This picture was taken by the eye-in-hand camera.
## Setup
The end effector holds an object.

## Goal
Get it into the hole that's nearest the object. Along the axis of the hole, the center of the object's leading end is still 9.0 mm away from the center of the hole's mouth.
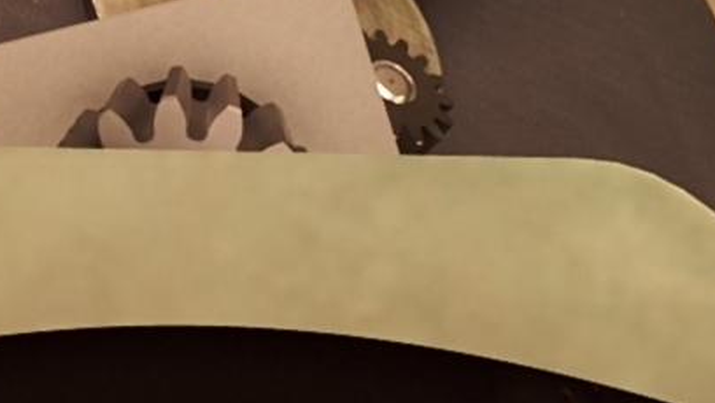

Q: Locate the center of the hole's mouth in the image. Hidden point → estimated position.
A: (182, 210)

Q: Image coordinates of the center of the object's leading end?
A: (183, 196)

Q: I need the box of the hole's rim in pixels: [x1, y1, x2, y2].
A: [52, 79, 314, 352]

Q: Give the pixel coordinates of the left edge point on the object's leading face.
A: (52, 195)

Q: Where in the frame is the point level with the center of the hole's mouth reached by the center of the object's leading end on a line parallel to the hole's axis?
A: (184, 194)

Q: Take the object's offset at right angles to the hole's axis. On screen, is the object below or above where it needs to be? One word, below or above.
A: above

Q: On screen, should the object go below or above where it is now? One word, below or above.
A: below

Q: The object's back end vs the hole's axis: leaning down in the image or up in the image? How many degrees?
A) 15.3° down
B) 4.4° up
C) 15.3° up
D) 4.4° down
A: A
